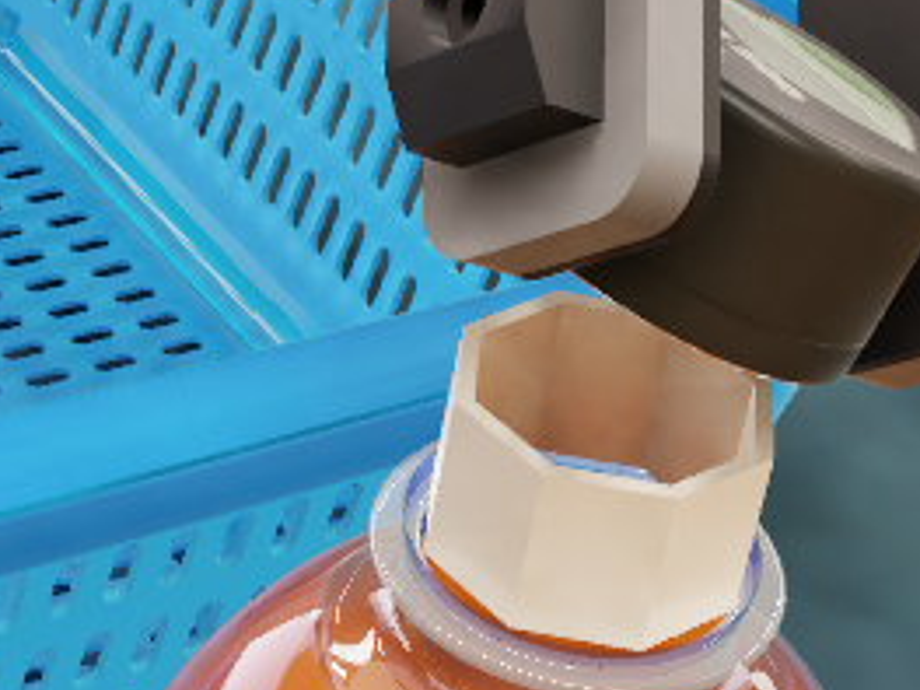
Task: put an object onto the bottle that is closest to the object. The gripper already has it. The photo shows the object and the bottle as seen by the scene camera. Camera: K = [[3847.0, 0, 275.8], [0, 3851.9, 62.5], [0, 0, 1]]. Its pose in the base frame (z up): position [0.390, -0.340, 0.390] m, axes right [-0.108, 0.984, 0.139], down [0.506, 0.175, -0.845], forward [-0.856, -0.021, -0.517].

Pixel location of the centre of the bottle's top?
[618, 392]

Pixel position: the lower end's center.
[658, 261]

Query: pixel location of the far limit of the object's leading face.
[655, 195]

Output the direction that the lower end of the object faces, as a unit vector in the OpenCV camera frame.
[-0.48, 0.83, 0.28]

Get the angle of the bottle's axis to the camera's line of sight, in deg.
55°

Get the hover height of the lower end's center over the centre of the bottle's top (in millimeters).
13.3 mm

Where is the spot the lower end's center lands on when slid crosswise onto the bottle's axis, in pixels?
[652, 244]

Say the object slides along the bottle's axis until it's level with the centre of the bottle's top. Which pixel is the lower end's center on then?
[624, 410]

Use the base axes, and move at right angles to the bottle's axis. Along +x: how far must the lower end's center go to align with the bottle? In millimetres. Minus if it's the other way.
-2.1

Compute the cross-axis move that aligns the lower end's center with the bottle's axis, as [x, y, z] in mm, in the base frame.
[-2.1, -0.5, 0.0]

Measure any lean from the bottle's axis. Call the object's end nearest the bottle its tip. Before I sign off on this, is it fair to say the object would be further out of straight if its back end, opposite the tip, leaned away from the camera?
Yes

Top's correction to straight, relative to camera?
16° toward the camera.

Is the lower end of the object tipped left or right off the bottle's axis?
left

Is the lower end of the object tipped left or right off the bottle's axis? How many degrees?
left, 18°

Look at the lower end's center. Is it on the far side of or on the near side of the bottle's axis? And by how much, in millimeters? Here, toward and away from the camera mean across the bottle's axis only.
near side, 2.1 mm

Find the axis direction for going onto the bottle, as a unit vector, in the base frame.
[0.00, 0.00, -1.00]

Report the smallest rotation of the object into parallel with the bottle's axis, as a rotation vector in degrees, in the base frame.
[20, 14, 0]

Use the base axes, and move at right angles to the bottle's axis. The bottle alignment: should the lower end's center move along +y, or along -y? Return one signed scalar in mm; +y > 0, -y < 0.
-0.5
